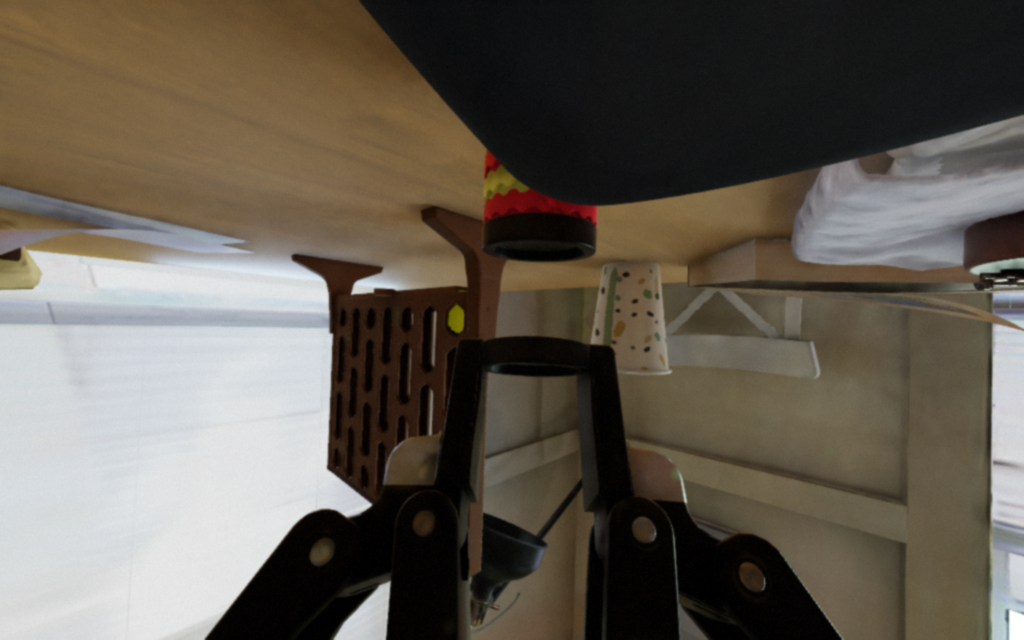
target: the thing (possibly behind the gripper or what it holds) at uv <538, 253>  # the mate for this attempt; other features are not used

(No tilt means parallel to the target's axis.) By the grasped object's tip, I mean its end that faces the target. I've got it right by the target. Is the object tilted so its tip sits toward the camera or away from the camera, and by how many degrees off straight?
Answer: Tip away from the camera, 14°
